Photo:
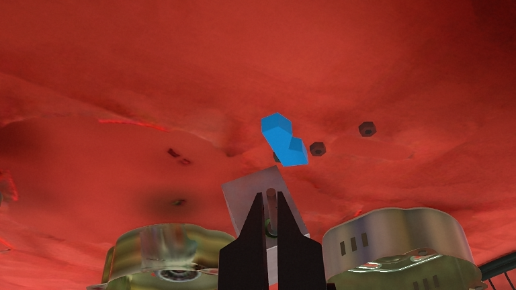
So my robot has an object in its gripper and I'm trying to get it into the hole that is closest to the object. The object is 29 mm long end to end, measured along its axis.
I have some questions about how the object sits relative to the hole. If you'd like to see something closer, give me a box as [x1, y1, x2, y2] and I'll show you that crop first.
[220, 160, 320, 260]
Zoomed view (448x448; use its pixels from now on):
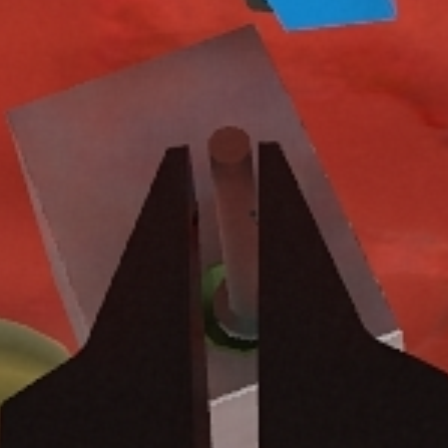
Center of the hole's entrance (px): (243, 304)
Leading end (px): (250, 314)
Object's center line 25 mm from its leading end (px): (232, 169)
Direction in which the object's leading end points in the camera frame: [0.08, 0.59, 0.81]
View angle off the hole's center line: 28°
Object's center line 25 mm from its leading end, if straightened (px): (226, 163)
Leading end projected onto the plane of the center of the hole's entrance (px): (252, 327)
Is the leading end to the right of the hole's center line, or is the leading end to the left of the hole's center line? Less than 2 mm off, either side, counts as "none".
none
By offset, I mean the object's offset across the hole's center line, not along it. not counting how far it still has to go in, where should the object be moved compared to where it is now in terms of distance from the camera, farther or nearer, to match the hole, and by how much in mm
farther, 2.4 mm
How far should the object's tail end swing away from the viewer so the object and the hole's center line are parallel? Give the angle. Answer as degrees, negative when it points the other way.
1
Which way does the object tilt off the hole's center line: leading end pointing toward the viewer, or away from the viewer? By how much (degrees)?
Away, 1°
